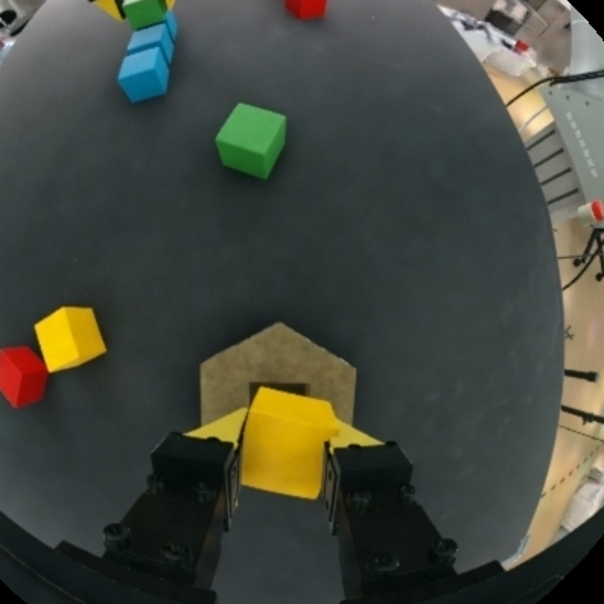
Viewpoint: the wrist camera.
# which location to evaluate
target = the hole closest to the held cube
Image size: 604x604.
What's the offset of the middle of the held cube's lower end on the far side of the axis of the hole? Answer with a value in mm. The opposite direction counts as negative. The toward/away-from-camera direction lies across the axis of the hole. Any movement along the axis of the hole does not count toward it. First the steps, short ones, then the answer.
Leading end at (286, 425), hole at (277, 412)
Gap along the axis ≈ 18.7 mm
Pushed straight in, it lands at (285, 411)
Its miss has a component of 0.4 px to the near side
Scale that way ≈ 1.86 px/mm
Offset = 0.4 / 1.86 = 0.2 mm
Final answer: -0.2
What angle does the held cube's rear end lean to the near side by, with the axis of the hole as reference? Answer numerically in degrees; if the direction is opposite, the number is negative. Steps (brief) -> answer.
If it were straight, the held cube would be seen about 23° from end-on
It's seen about 23° from end-on
Its rear end leans 23 - 23 = 0°
Final answer: 0
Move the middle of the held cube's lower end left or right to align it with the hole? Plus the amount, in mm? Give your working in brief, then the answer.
Leading end at (286, 425), hole at (277, 412)
Gap along the axis ≈ 18.7 mm
Pushed straight in, it lands at (285, 411)
Its miss has a component of 7.8 px right
Scale that way ≈ 2.05 px/mm
Offset = 7.8 / 2.05 = 3.8 mm
Final answer: Left, 3.8 mm
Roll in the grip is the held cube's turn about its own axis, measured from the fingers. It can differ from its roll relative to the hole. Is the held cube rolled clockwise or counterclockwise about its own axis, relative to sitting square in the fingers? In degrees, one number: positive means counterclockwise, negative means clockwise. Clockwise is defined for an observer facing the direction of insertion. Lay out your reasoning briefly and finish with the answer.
Across its leading end, its midline runs from (252, 417) to (320, 432)
Square in the fingers, that would run from (251, 423) to (321, 426)
So it's rolled about 11° clockwise
Final answer: -11
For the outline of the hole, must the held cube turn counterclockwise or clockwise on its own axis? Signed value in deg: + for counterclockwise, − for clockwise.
11
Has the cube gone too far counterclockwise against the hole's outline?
No
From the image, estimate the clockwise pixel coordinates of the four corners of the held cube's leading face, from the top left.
(260, 385), (330, 401), (311, 461), (245, 446)
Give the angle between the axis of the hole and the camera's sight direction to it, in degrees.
21°
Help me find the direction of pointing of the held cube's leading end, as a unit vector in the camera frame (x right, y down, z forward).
[0.04, 0.10, 0.99]
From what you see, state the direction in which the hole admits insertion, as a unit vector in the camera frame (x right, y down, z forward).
[-0.03, 0.09, 1.00]
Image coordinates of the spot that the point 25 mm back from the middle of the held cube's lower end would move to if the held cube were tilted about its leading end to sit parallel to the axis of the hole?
(289, 453)
